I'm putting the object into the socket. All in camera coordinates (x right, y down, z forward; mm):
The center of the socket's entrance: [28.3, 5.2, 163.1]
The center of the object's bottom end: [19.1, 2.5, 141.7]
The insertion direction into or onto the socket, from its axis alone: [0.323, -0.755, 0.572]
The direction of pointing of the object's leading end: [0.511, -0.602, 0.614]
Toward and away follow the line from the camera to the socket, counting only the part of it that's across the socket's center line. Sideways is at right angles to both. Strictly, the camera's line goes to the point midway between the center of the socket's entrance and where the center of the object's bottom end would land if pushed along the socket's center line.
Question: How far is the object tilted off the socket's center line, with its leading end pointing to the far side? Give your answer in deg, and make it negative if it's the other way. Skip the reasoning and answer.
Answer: +7
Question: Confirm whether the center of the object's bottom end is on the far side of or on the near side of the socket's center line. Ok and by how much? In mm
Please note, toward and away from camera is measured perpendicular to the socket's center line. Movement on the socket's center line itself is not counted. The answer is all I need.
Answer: 18 mm to the near side
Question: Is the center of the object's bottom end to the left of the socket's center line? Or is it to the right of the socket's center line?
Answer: Left
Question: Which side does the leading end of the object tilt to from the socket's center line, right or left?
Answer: Right
